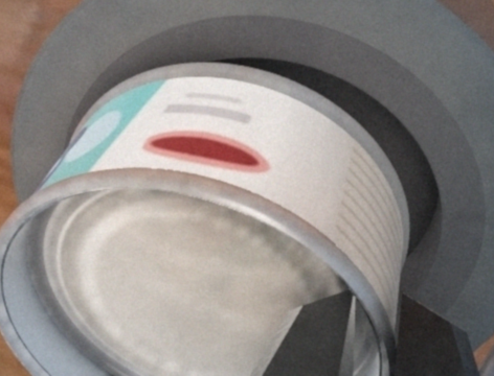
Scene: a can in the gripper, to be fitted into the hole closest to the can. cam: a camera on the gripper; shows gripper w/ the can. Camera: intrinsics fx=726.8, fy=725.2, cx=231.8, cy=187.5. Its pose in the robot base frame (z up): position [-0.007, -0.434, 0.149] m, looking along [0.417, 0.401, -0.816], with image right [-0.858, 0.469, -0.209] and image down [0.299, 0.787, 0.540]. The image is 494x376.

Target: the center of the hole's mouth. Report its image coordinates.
(262, 219)
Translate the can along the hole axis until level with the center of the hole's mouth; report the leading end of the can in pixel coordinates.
(235, 203)
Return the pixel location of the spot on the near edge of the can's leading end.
(276, 71)
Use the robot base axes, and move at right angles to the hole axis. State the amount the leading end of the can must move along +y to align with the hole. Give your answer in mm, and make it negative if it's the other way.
5.1
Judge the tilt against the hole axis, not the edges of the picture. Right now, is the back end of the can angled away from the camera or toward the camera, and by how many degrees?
Away from the camera, 5 degrees
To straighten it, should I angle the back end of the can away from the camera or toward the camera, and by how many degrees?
Toward the camera, 5 degrees
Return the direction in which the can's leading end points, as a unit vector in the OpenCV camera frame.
[0.24, -0.61, 0.76]
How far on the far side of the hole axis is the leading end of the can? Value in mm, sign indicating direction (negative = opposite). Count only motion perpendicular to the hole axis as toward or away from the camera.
-1.6
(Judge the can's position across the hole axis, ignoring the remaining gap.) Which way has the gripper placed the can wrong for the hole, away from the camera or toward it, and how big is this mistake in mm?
Toward the camera, 1.6 mm.
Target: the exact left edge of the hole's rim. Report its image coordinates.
(98, 164)
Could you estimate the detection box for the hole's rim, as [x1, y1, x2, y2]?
[97, 58, 442, 345]
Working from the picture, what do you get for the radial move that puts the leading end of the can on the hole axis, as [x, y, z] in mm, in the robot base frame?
[-3.2, 5.1, 0.0]
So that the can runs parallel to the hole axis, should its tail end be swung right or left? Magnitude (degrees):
1° right
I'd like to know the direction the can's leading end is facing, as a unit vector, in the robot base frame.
[-0.08, -0.06, -1.00]
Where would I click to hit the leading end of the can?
(231, 215)
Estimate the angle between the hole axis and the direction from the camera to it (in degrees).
37
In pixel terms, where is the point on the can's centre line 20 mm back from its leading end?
(202, 290)
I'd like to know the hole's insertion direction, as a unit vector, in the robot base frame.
[0.00, 0.00, -1.00]
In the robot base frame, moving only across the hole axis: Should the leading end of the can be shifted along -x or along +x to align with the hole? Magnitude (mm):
3.2 mm -x
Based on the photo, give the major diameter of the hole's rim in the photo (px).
350
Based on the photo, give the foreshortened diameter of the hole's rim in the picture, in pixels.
280
